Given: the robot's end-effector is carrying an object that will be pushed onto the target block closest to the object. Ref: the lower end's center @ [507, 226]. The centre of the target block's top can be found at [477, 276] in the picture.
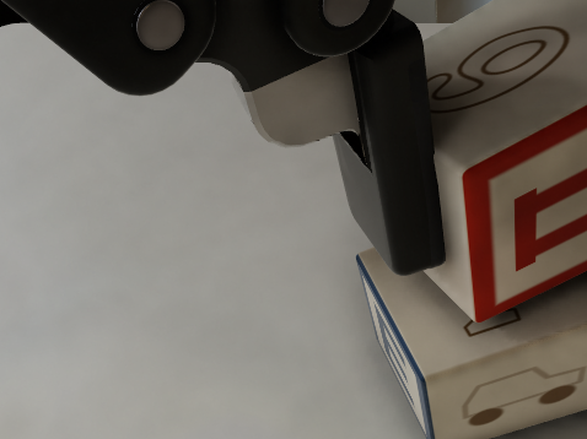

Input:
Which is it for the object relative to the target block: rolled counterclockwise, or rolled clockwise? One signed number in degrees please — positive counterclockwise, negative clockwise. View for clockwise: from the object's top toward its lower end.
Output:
9

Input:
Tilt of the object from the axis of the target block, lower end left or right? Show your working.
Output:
Lower end at [507, 226]
20 mm back along its center line: [504, 125]
If it were straight, that would be at [510, 132]
The difference has a component of 5.9 px left
At about 8.51 px/mm, that's 5.9 / 8.51 = 0.7 mm
Its top leans asin(0.7 / 20) = 2° that way, so its lower end points right
=> Right

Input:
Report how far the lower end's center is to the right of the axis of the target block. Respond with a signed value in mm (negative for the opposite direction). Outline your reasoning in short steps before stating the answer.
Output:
Lower end at [507, 226], target block at [477, 276]
Gap along the axis ≈ 1.8 mm
Pushed straight on, it lands at [507, 233]
Its miss has a component of 30.3 px right
Scale that way ≈ 7.13 px/mm
Offset = 30.3 / 7.13 = 4.2 mm
=> 4.2

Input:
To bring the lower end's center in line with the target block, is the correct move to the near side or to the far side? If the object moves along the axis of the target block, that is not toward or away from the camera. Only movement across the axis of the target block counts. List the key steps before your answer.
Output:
Lower end at [507, 226], target block at [477, 276]
Gap along the axis ≈ 1.8 mm
Pushed straight on, it lands at [507, 233]
Its miss has a component of 41.0 px to the far side
Scale that way ≈ 4.76 px/mm
Offset = 41.0 / 4.76 = 8.6 mm
=> Near side

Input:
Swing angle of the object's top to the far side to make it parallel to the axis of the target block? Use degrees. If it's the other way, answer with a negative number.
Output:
-5

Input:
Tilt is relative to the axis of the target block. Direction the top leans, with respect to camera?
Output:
Away from the camera.

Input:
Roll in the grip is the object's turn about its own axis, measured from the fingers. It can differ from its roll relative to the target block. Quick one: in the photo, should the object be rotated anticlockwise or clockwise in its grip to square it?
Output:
It should be rotated clockwise in its grip.

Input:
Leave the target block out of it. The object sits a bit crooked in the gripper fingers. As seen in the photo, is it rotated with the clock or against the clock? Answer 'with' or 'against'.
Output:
against

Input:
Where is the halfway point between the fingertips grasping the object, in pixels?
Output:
[505, 198]

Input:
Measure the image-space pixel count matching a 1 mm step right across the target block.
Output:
7.1

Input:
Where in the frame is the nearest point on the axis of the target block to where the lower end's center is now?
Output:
[476, 270]
